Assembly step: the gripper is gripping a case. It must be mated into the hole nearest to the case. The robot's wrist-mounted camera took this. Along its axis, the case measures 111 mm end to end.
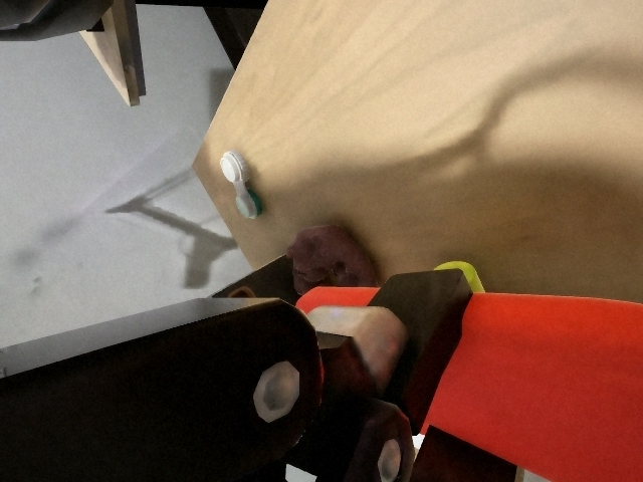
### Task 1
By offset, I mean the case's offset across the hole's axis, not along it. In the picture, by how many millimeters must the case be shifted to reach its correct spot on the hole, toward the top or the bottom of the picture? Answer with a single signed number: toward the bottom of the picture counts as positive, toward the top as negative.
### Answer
-5.6 mm
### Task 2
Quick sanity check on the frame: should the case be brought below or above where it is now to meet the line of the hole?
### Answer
Above
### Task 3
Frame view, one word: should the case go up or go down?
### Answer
up
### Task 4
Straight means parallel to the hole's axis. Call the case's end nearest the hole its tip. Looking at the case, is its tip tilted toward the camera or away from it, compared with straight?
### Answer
toward
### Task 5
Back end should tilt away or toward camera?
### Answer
toward
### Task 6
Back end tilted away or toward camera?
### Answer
away
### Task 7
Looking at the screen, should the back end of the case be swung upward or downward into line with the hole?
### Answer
upward
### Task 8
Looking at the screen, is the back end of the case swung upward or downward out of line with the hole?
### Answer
downward
